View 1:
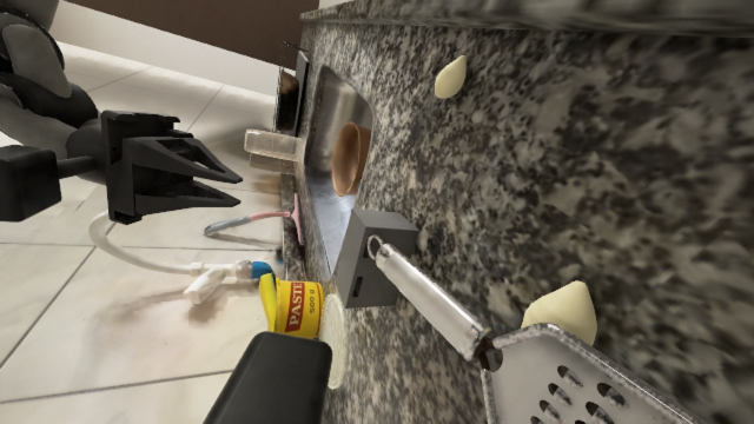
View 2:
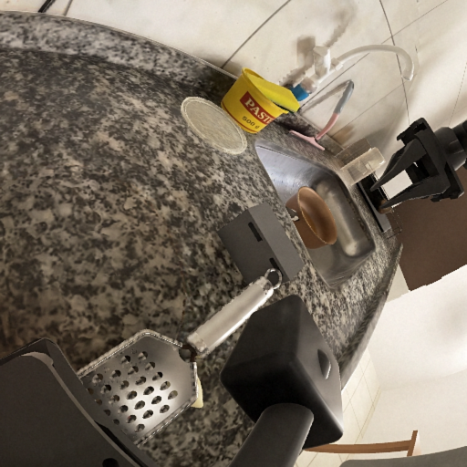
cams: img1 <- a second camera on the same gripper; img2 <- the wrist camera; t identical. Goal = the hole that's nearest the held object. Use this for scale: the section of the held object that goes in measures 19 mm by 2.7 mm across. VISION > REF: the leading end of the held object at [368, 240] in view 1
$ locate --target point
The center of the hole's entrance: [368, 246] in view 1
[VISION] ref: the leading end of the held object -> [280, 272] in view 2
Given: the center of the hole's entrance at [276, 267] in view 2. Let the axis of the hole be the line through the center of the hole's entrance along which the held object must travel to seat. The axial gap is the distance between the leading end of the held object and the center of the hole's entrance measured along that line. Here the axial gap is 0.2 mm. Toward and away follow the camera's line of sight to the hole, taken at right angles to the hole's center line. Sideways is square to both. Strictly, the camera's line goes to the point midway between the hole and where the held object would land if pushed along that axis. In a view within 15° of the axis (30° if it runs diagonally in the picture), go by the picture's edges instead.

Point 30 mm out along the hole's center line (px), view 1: [381, 267]
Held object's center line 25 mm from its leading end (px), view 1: [384, 255]
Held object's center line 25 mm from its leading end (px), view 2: [265, 285]
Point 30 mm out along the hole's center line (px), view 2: [260, 280]
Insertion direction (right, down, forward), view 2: [0.58, -0.27, 0.77]
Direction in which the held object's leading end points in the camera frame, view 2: [0.64, -0.37, 0.67]
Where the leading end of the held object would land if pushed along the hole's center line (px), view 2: [280, 272]
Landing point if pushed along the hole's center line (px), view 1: [368, 240]
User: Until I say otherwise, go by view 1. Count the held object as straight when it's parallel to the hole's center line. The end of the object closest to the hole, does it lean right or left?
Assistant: It leans left.
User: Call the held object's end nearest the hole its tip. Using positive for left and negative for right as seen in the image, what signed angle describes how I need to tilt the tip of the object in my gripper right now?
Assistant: -8°
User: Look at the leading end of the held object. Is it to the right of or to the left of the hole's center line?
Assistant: Right
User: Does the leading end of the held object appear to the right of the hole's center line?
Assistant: Yes
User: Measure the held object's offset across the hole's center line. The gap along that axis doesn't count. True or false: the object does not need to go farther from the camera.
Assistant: False
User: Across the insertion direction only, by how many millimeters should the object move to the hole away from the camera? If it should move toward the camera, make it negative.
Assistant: +5.0 mm
